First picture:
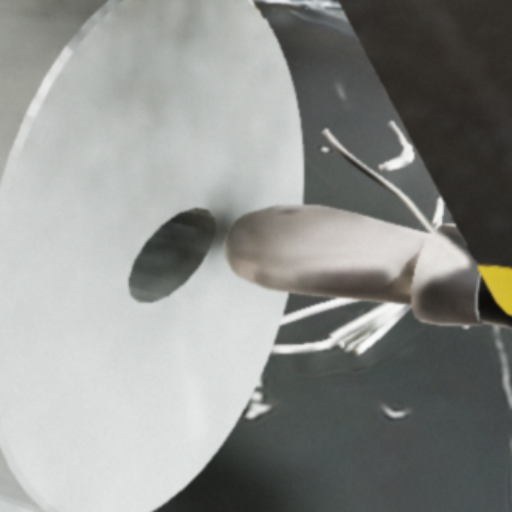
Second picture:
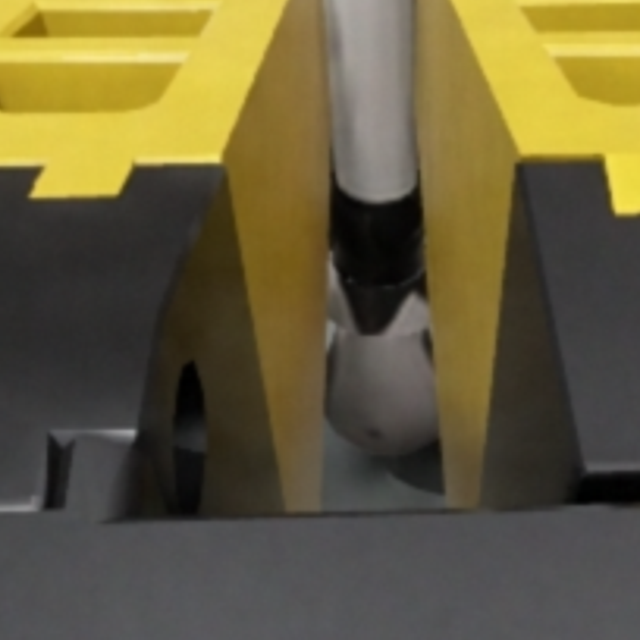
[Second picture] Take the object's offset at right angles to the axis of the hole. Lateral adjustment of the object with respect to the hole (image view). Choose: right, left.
Right
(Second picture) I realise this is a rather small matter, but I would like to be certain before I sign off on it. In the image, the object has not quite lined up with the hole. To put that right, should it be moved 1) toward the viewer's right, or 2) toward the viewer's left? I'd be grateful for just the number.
1
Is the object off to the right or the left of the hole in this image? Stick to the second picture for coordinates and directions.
The left
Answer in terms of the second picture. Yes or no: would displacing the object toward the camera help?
Yes
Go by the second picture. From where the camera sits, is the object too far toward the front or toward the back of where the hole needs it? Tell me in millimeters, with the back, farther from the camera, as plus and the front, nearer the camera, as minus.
+1.5 mm
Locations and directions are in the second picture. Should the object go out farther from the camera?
No
